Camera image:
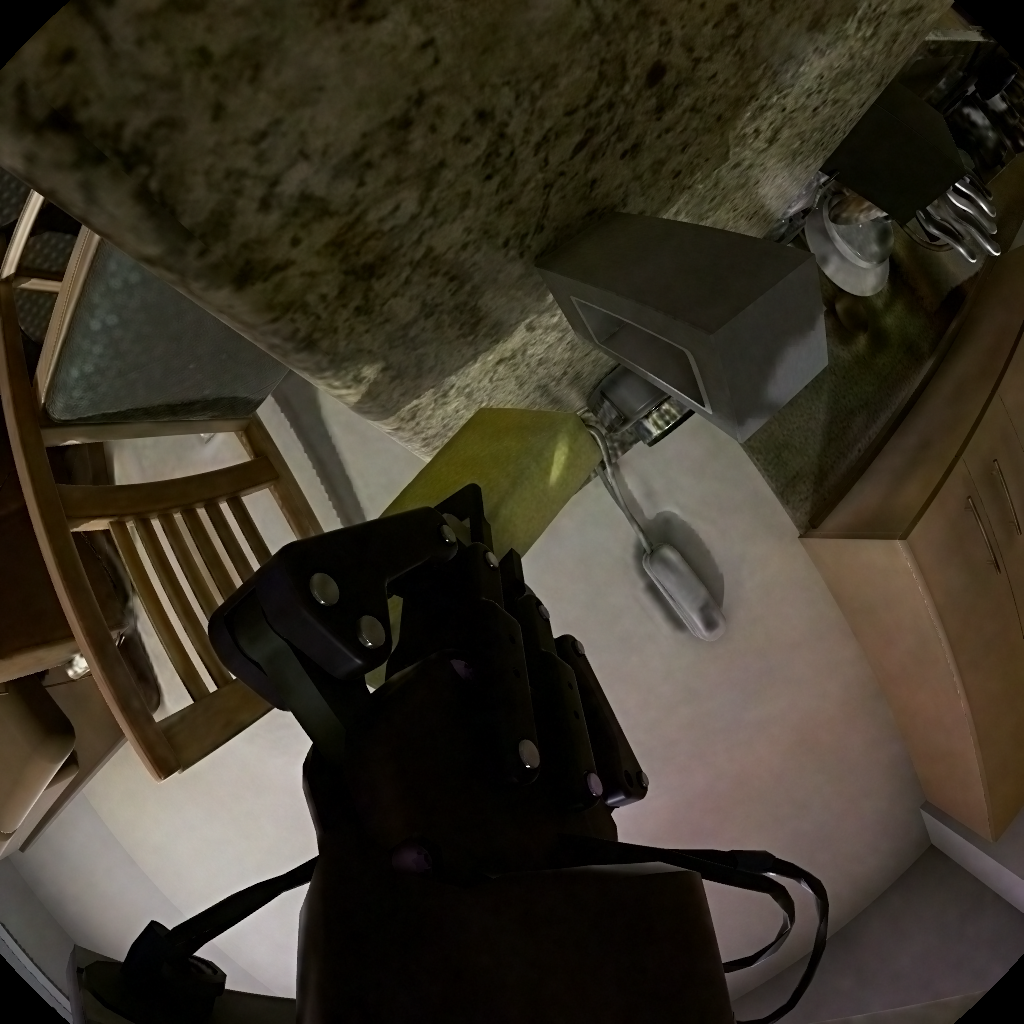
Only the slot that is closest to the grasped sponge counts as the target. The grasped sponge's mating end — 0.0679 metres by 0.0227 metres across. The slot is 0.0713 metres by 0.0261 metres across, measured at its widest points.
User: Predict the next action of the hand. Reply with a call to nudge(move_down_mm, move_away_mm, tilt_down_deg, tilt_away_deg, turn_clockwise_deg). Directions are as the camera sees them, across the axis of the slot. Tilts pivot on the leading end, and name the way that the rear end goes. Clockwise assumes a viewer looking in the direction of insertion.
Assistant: nudge(-1.3, -23.8, -8, 21, 10)

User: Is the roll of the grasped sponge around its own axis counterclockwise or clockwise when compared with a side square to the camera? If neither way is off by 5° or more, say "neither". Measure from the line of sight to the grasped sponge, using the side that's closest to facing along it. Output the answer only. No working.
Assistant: clockwise

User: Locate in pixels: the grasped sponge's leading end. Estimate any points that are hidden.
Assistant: (537, 426)

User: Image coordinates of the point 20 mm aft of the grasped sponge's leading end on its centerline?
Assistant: (506, 460)

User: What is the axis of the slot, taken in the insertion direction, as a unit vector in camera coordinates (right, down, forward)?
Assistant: [0.78, -0.63, -0.09]

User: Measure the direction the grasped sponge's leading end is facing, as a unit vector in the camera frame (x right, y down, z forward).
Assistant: [0.63, -0.74, 0.25]

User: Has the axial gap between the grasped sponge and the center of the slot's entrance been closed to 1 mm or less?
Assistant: no

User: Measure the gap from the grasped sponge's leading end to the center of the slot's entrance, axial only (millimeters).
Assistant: 46.6

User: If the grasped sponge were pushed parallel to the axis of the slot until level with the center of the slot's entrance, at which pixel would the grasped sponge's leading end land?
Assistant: (621, 359)

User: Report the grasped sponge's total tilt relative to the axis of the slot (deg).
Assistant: 22.2
